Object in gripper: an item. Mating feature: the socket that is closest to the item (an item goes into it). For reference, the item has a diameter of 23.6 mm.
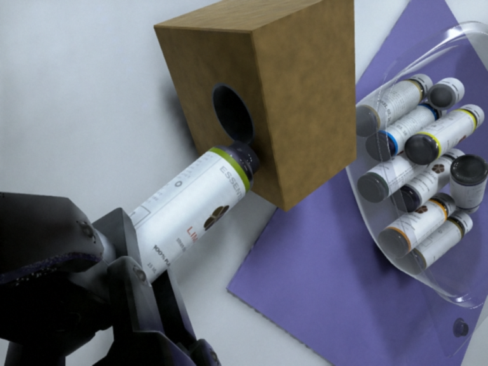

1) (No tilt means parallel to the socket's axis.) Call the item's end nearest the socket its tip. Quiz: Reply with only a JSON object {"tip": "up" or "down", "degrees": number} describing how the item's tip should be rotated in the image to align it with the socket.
{"tip": "down", "degrees": 8}

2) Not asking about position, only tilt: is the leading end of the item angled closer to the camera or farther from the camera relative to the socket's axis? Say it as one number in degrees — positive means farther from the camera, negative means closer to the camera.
2

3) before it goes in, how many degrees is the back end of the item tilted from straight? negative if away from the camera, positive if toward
+2°

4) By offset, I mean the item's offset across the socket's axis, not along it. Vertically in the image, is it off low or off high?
Low

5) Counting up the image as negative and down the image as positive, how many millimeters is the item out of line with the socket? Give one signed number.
+17.4 mm
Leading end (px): (246, 156)
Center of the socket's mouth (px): (232, 116)
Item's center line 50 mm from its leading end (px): (153, 236)
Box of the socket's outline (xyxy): [213, 85, 253, 144]
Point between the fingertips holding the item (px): (123, 256)
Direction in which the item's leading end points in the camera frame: [0.68, -0.62, 0.40]
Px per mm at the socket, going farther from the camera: 1.1
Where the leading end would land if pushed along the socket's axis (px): (253, 151)
